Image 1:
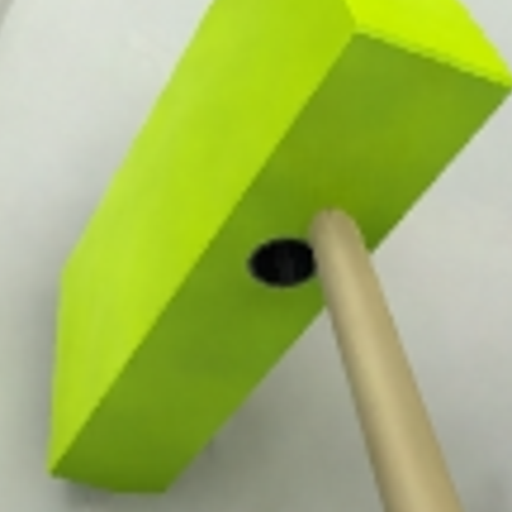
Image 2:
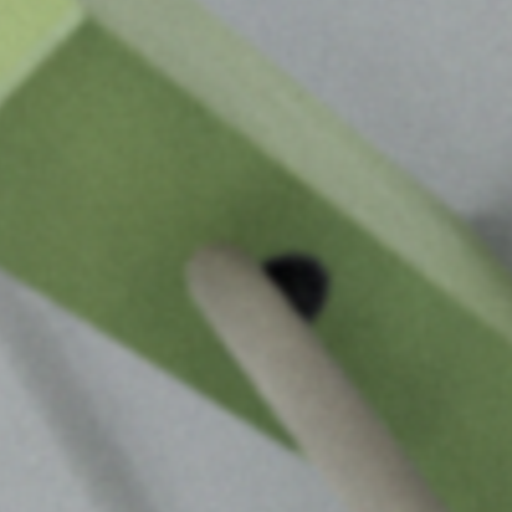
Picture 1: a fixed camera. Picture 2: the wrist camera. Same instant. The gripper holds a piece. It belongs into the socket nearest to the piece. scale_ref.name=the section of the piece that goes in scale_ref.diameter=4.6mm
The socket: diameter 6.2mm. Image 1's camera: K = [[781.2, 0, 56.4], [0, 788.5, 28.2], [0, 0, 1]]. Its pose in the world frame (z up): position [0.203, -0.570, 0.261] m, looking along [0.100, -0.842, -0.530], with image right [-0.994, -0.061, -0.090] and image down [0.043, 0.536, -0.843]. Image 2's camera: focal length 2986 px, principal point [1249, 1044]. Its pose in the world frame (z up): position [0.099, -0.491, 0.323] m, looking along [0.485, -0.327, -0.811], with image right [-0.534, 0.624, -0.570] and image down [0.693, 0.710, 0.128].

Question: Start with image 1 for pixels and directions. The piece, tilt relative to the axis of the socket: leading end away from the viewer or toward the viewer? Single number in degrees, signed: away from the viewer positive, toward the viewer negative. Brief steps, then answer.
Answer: If it were straight, the piece would be seen about 48° from end-on
It's seen about 45° from end-on
Its back end leans 48 - 45 = 3° toward the viewer, so its leading end points away from the viewer
Answer: 3
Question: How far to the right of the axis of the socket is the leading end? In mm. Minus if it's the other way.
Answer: 5.0
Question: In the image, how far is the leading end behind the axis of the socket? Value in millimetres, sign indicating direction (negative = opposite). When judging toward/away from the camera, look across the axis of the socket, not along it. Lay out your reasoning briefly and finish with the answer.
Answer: Image 1: leading end at [329, 221], socket at [284, 263]
Image 2: leading end at [212, 263], socket at [278, 300]
Let g be the gap along the axis, d the offset away from image 1's camera, and s the offset to the right in image 1
s ≈ 5.0 mm
In image 1 it looks -2.9 mm out along the axis: 0.76 g + 0.65 d - 0.03 s = -2.9
In image 2 it looks -1.7 mm across the axis (right is positive): 0.78 d + 0.63 s = -1.7
Solving: g = 1.7 mm, d = -6.2 mm
Answer: -6.2
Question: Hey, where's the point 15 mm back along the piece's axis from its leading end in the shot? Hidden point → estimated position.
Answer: [375, 364]
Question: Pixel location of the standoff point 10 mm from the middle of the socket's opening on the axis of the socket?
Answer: [306, 353]
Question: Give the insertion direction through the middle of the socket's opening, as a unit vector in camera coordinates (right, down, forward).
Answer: [0.06, -0.54, 0.84]
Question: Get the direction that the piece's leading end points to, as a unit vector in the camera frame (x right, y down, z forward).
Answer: [0.07, -0.50, 0.86]
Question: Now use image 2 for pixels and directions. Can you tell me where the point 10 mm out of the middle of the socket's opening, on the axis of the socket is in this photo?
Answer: [362, 401]
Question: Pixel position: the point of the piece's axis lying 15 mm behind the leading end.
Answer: [332, 423]
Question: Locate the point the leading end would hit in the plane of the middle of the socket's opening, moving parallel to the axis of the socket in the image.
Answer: [199, 247]
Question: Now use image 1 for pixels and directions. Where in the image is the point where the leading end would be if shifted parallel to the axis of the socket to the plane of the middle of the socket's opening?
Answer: [325, 208]
